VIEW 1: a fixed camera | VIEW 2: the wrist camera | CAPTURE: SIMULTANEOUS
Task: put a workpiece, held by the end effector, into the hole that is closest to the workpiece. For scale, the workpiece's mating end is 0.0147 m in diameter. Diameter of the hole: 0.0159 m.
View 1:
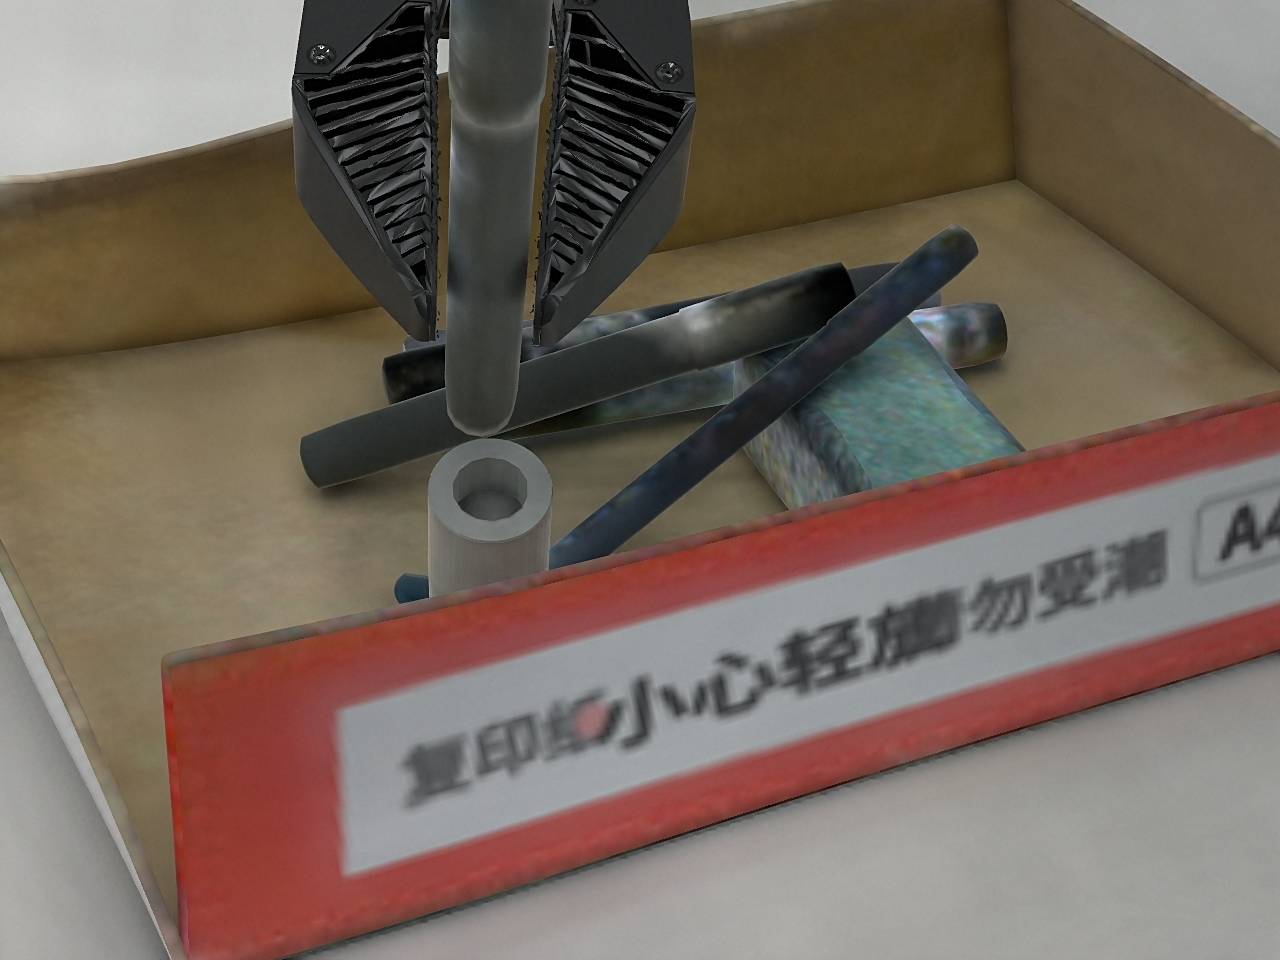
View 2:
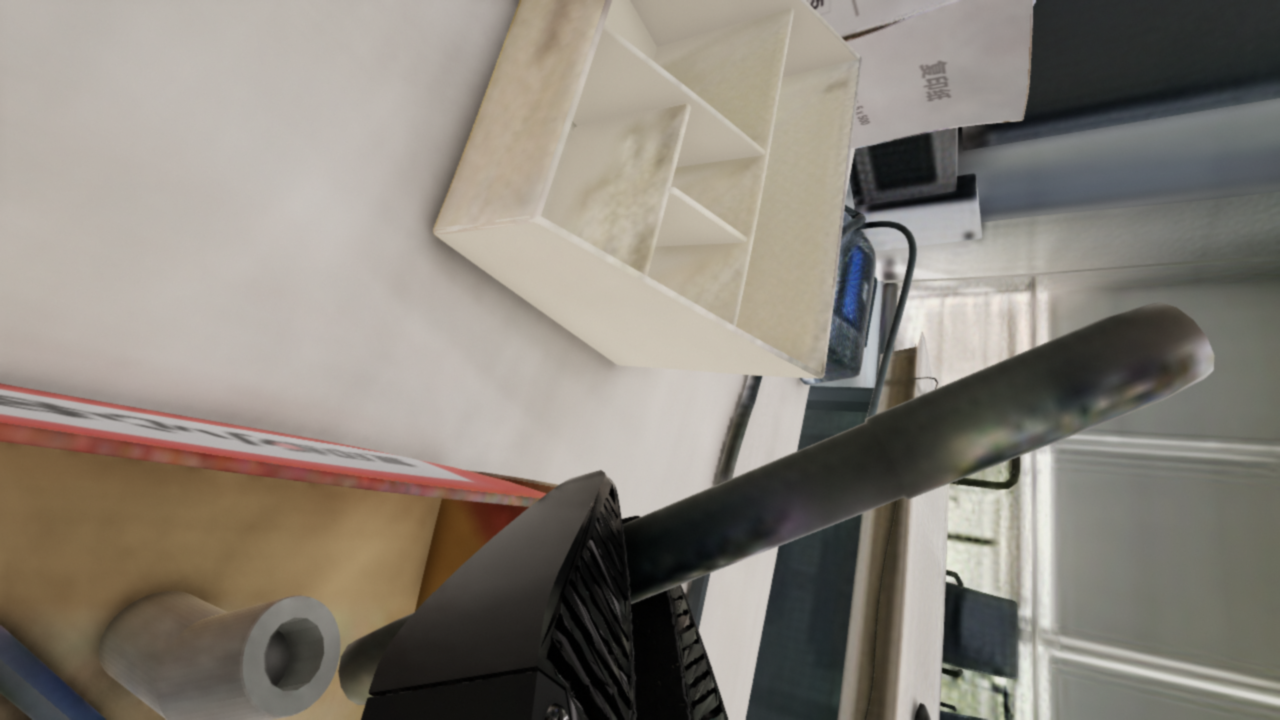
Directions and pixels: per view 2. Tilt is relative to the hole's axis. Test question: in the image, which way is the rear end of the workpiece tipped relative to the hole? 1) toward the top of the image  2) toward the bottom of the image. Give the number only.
1
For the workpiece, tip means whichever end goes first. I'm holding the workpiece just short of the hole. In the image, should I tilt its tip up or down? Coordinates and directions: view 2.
Up
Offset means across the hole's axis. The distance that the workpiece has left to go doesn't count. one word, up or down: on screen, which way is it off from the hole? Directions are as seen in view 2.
down
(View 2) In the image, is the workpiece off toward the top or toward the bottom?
Bottom
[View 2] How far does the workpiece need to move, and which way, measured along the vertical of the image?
7 mm toward the top
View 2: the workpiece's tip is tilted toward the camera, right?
yes
